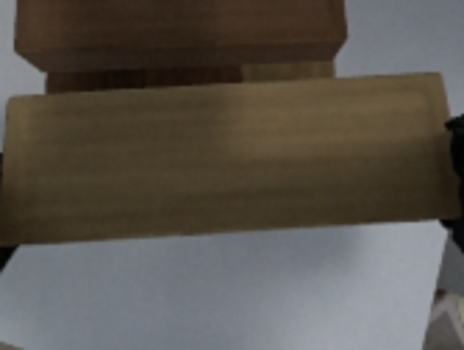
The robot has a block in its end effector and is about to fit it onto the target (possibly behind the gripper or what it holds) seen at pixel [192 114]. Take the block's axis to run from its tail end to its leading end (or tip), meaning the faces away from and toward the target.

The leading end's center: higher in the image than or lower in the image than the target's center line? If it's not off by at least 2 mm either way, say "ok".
Lower
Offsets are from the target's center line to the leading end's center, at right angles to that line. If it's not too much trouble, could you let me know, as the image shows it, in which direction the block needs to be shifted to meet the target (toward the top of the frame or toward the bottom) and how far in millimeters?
Toward the top of the frame, 14 mm
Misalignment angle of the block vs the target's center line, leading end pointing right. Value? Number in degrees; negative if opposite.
+2
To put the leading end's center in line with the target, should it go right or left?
Left
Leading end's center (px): (232, 168)
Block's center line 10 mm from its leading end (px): (230, 157)
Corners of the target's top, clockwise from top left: (142, 67), (240, 64), (245, 164), (142, 168)
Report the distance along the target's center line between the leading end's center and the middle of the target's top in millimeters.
Unclear when looking along the axis: about 14 to 25 mm. A side view would help.
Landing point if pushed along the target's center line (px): (231, 177)
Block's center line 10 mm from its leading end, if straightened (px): (233, 161)
